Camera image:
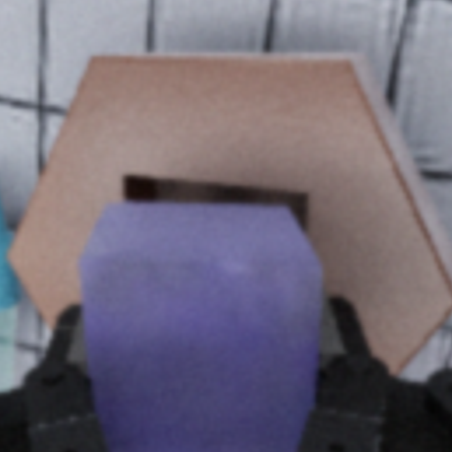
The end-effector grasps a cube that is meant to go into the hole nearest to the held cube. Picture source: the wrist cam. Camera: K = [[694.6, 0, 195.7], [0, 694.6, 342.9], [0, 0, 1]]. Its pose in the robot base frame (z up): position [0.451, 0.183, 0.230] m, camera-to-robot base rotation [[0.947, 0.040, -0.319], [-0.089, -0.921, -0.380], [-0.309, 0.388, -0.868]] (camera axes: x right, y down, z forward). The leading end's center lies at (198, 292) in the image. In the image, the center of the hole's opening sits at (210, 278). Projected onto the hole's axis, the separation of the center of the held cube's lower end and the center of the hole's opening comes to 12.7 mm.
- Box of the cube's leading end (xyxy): [105, 200, 290, 374]
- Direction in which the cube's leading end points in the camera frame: [0.02, -0.41, 0.91]
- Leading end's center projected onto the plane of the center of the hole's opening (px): (211, 278)
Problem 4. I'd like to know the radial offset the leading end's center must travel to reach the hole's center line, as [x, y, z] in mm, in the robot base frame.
[-0.3, 0.0, 0.0]
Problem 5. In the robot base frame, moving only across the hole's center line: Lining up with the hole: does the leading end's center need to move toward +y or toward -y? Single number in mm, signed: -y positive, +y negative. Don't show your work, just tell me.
0.0
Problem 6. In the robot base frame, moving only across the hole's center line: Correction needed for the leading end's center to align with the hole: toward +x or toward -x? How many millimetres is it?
0.3 mm -x
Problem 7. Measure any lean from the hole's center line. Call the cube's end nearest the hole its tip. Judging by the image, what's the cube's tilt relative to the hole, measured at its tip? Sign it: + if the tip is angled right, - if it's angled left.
-17°
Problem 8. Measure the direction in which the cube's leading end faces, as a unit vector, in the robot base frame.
[-0.29, 0.03, -0.96]
